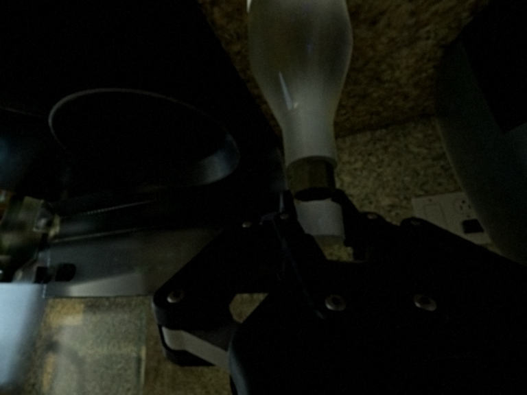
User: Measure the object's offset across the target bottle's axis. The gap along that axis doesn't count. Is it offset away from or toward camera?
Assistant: Away
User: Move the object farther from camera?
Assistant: No
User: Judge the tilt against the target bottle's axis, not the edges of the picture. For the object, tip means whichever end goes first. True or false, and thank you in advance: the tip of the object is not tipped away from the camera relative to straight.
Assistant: False
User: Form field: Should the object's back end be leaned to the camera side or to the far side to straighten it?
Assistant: The back end should be leaned 4° to the far side.
